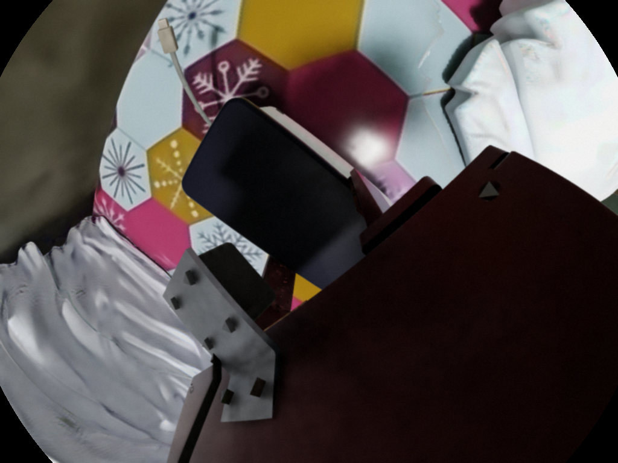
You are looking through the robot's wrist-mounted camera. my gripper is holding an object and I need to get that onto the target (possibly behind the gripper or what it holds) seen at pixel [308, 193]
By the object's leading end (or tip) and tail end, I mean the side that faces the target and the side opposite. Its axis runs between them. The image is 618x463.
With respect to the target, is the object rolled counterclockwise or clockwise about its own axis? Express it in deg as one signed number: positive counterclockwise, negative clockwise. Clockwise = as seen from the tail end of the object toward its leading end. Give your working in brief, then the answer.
Across its leading end, its midline runs from (205, 141) to (379, 273)
Matched to the target, that would run from (203, 144) to (382, 271)
So it's rolled about 2° clockwise
Answer: -2

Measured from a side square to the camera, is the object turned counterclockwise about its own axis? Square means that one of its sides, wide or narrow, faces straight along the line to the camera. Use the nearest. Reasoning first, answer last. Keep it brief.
Across its leading end, its midline runs from (205, 141) to (379, 273)
Square to the camera, that would run from (192, 188) to (407, 239)
So it's rolled about 26° clockwise
Answer: no

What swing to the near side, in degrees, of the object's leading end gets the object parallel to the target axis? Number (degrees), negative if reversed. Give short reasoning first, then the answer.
If it were straight, the object would be seen about 28° from end-on
It's seen about 27° from end-on
Its tail end leans 28 - 27 = 1° to the near side, so its leading end points to the far side
Answer: 1

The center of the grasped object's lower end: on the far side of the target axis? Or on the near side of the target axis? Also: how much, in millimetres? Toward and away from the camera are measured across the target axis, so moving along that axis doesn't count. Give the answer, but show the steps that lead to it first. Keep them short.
Leading end at (300, 212), target at (308, 193)
Gap along the axis ≈ 40.0 mm
Pushed straight on, it lands at (307, 189)
Its miss has a component of 3.6 px to the near side
Scale that way ≈ 1.19 px/mm
Offset = 3.6 / 1.19 = 3.0 mm
Answer: near side, 3.0 mm
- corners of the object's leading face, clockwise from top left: (237, 91), (416, 243), (345, 298), (182, 184)
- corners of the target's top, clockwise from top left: (258, 107), (398, 218), (347, 263), (218, 172)
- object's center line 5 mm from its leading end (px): (299, 216)
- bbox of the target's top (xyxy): [218, 107, 398, 263]
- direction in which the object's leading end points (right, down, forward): [0.08, -0.51, 0.86]
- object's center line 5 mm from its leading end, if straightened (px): (299, 216)
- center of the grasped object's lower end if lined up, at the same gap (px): (301, 217)
